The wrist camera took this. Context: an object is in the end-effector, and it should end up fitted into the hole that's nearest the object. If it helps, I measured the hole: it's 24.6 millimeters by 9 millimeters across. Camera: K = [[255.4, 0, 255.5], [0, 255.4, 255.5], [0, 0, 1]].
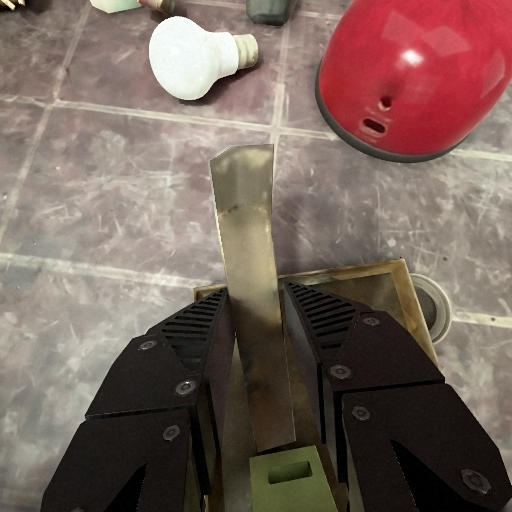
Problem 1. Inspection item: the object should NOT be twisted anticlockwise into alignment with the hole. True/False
True
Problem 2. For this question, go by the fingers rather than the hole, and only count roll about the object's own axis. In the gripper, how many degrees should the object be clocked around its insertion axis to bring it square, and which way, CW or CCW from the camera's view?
7° CW
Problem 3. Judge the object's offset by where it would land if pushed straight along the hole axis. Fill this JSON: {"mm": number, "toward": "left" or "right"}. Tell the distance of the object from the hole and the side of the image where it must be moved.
{"mm": 5.5, "toward": "right"}
